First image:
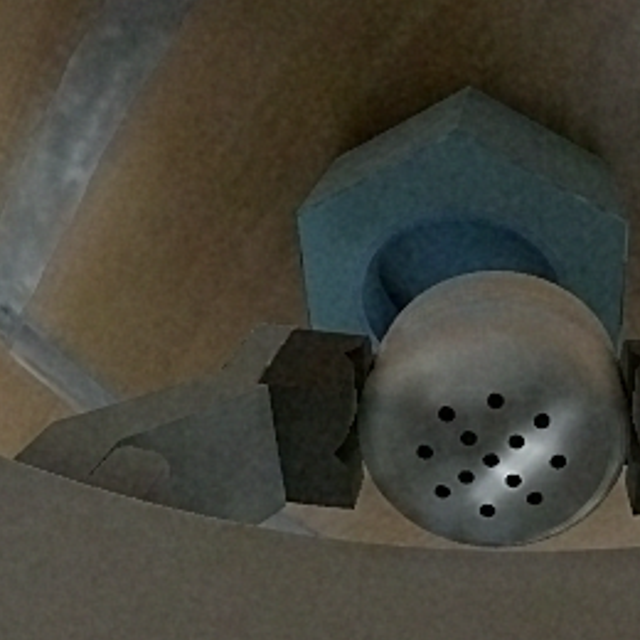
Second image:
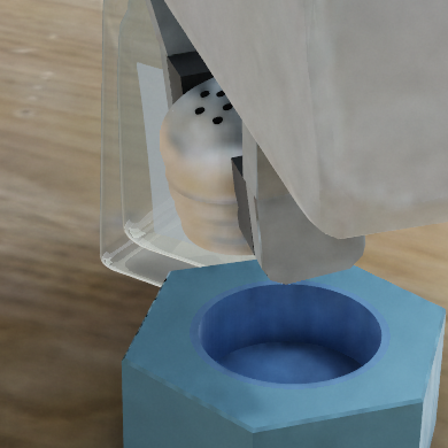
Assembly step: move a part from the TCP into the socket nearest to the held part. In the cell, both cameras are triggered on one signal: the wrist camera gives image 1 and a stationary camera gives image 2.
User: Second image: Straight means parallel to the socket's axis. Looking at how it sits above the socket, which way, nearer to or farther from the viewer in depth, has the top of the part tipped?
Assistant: Toward the viewer
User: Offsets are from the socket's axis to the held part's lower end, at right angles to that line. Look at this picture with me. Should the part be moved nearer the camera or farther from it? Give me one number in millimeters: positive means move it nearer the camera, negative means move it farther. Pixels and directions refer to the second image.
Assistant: +5.7 mm
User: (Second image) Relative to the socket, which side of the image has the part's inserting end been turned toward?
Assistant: Right
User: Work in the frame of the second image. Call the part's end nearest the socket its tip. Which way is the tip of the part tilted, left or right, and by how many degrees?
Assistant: Right, 15 degrees
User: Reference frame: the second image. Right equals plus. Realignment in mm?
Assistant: 4.6 mm
